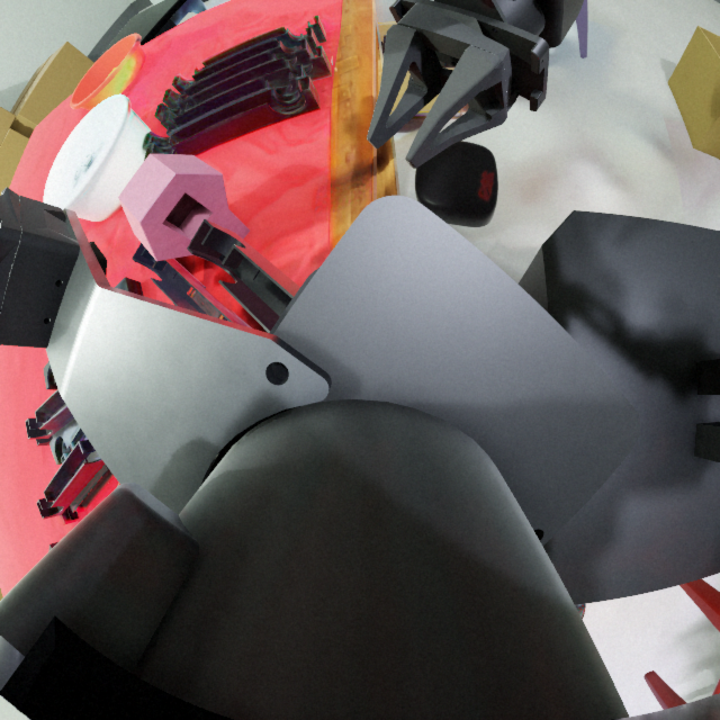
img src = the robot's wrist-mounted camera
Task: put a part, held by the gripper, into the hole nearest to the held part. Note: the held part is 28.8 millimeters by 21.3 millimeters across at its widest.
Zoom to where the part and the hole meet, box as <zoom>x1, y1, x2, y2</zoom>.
<zoom>140, 110, 360, 330</zoom>
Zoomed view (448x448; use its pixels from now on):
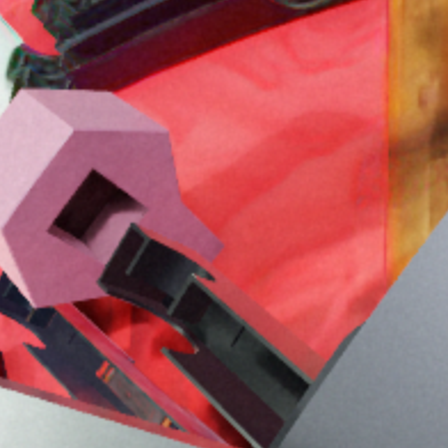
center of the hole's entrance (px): (99,219)
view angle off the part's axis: 41°
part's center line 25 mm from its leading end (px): (186,302)
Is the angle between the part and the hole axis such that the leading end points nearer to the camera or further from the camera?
further
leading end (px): (146,265)
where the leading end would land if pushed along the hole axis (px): (94,217)
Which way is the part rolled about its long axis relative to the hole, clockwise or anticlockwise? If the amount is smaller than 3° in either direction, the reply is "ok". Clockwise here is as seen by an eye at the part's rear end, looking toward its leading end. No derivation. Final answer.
anticlockwise
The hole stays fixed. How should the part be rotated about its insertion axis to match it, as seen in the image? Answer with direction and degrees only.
clockwise 8 degrees
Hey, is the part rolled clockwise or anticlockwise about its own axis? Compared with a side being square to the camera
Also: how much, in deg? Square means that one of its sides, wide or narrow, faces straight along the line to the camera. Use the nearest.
15° anticlockwise
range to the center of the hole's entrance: 26.3 cm
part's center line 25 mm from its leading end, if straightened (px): (190,305)
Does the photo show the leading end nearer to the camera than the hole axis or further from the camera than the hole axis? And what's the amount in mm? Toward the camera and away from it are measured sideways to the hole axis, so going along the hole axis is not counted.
2.4 mm nearer
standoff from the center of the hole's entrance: 35.8 mm
